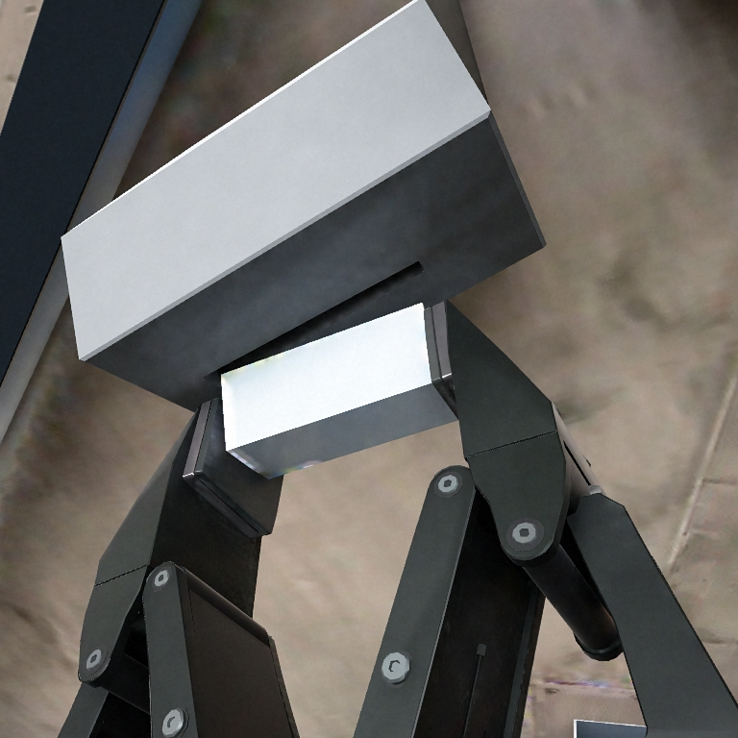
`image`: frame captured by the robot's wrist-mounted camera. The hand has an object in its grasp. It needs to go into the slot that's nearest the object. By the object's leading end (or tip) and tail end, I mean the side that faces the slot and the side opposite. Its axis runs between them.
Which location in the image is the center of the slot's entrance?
(311, 325)
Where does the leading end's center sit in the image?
(317, 340)
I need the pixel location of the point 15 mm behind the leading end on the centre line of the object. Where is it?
(323, 403)
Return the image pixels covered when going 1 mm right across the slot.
4.7
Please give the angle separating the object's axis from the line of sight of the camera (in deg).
57 degrees
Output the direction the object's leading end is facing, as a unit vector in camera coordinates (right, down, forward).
[-0.12, -0.85, 0.51]
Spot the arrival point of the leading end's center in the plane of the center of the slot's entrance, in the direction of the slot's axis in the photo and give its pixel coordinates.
(310, 321)
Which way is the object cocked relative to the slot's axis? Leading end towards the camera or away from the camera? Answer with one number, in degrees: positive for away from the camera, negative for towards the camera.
+2
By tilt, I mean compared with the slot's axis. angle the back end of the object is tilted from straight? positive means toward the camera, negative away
+2°
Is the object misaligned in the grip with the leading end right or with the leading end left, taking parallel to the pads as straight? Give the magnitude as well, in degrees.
right, 1 degree
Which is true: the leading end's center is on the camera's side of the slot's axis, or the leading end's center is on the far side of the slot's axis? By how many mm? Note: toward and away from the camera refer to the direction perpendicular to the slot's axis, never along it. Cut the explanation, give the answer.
camera's side, 1.5 mm
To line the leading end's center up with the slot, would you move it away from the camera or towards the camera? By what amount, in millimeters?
away, 1.5 mm
